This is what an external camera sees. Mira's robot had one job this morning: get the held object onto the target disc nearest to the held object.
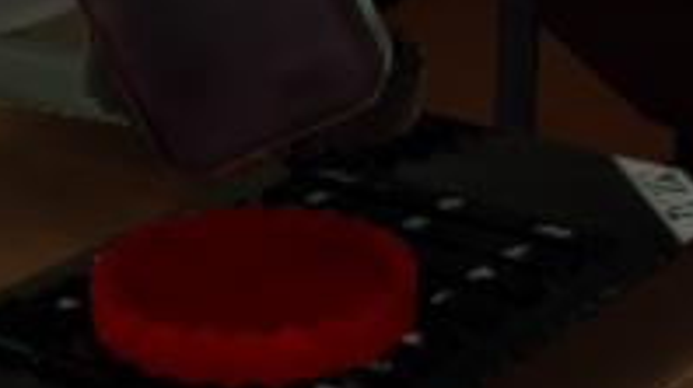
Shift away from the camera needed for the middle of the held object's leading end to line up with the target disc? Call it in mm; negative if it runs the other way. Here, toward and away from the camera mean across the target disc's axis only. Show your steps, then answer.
Lower end at x=250, y=98, target disc at x=252, y=261
Gap along the axis ≈ 17.2 mm
Pushed straight on, it lands at x=255, y=260
Its miss has a component of 1.2 px away from the camera
Scale that way ≈ 3.9 px/mm
Offset = 1.2 / 3.9 = 0.3 mm
Answer: -0.3
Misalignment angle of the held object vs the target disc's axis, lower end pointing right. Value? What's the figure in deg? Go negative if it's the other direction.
-7
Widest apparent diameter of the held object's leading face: 338 px
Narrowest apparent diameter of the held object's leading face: 110 px
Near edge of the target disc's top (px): x=254, y=331
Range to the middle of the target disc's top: 19.2 cm
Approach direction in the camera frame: [0.02, 0.90, 0.43]
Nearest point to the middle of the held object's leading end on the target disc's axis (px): x=248, y=100
